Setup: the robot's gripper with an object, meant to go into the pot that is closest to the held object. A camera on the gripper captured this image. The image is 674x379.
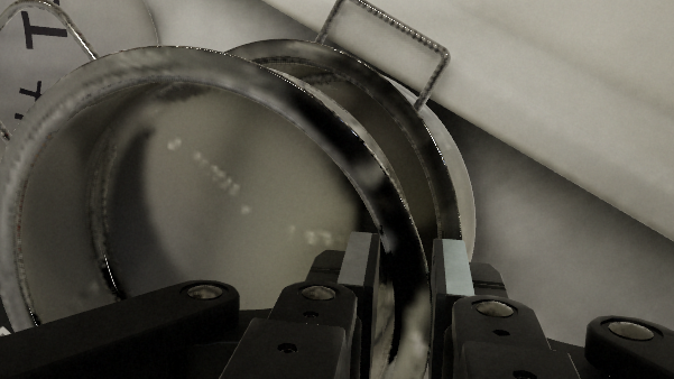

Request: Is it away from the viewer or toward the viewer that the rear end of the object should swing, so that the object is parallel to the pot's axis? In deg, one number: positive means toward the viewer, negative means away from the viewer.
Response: -7.8
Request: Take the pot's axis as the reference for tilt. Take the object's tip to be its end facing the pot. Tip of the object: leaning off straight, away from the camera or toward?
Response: Away
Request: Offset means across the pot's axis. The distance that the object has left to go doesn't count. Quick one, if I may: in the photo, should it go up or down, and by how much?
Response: Down, 1.2 mm
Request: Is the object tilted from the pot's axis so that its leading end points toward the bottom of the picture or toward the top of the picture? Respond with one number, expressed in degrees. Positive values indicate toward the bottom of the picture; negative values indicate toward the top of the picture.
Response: -14.2
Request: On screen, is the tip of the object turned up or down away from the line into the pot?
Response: up
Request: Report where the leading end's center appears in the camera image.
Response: (241, 233)
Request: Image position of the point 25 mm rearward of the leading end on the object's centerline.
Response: (197, 275)
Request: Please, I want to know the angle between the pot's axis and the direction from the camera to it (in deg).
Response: 33.8°
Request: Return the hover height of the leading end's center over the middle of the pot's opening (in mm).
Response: 15.6 mm
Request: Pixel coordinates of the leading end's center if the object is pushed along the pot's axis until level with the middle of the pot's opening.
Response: (274, 223)
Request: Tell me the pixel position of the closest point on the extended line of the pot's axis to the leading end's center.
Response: (241, 238)
